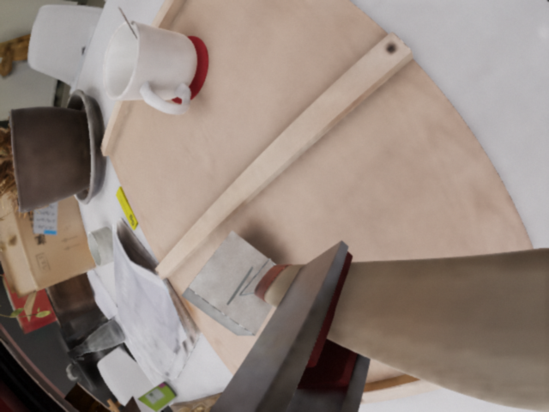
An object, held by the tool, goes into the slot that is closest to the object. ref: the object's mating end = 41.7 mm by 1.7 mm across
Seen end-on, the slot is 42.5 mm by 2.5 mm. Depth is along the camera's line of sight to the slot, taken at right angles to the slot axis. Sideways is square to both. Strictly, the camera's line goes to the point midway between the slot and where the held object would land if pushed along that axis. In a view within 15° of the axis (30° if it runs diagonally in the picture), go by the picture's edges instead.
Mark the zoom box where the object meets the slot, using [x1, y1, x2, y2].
[170, 170, 350, 350]
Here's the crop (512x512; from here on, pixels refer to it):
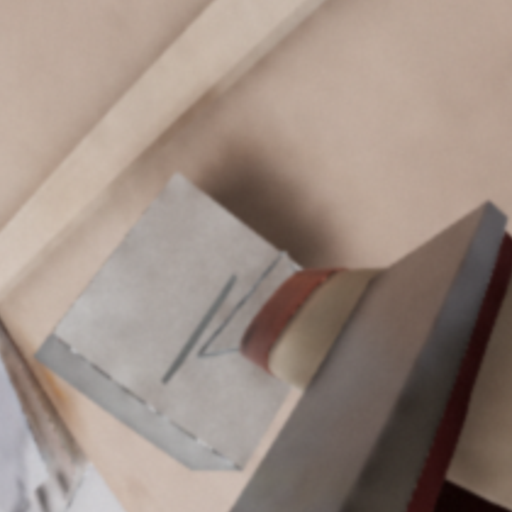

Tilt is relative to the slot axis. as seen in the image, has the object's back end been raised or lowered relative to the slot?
it's been lowered.

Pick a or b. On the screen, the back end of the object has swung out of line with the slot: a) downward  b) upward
a

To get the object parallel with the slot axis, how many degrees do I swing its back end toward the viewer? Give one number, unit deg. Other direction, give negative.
-16

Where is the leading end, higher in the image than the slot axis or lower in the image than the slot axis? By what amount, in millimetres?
Higher, 0.7 mm

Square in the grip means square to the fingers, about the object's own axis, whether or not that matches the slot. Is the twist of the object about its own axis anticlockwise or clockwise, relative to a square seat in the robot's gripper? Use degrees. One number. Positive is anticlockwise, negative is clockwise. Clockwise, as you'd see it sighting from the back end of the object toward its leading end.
-1

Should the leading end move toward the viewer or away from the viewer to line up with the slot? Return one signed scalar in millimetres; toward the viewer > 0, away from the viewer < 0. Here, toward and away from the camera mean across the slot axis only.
11.7

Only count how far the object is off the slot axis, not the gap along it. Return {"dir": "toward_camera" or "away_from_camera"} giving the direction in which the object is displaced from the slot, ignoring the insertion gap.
{"dir": "away_from_camera"}

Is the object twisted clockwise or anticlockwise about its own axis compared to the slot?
Clockwise

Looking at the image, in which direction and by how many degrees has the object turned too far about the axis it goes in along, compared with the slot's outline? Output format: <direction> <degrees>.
clockwise 3
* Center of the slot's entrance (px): (201, 328)
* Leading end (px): (240, 304)
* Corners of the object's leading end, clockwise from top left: (280, 252), (283, 254), (199, 356), (196, 354)
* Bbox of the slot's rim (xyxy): [162, 274, 235, 383]
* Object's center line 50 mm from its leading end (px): (278, 315)
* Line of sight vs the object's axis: 11°
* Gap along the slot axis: 8.1 mm
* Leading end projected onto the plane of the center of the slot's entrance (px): (230, 309)
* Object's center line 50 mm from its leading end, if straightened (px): (312, 263)
